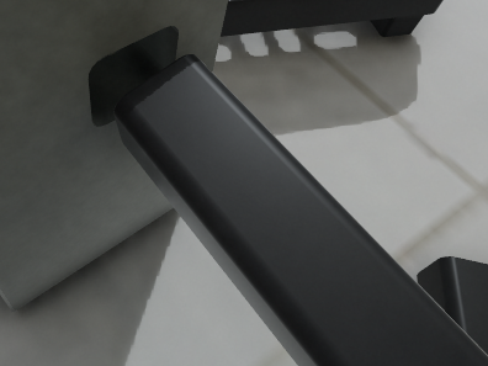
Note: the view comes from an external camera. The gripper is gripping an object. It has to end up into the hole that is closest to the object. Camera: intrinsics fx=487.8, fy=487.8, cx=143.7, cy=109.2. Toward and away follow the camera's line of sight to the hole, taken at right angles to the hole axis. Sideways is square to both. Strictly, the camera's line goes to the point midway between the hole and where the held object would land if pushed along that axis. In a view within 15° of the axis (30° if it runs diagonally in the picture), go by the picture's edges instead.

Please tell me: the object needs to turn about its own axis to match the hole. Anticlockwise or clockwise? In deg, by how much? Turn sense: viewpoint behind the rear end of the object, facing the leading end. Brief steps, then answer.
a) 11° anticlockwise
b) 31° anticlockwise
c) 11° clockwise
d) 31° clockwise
Across its leading end, its midline runs from (116, 127) to (194, 73)
Matched to the hole, that would run from (116, 122) to (193, 78)
So it's rolled about 11° anticlockwise
So: c
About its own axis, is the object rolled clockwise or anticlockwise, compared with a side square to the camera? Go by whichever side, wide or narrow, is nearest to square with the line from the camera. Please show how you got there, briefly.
Across its leading end, its midline runs from (116, 127) to (194, 73)
Square to the camera, that would run from (119, 131) to (193, 67)
So it's rolled about 16° clockwise
So: clockwise
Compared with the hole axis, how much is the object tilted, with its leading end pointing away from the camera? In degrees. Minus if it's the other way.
-4
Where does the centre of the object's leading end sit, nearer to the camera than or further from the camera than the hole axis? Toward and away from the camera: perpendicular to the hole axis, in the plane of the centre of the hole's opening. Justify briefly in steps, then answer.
Leading end at (156, 99), hole at (134, 78)
Gap along the axis ≈ 7.0 mm
Pushed straight in, it lands at (139, 80)
Its miss has a component of 4.3 px further from the camera
Scale that way ≈ 2.24 px/mm
Offset = 4.3 / 2.24 = 1.9 mm
So: further
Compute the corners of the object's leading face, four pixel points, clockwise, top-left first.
(109, 103), (195, 46), (194, 96), (122, 146)
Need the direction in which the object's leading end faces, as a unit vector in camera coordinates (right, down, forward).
[-0.59, -0.70, 0.41]
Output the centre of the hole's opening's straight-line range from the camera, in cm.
11.4 cm
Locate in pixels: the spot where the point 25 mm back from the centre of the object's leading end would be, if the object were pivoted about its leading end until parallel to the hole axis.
(228, 179)
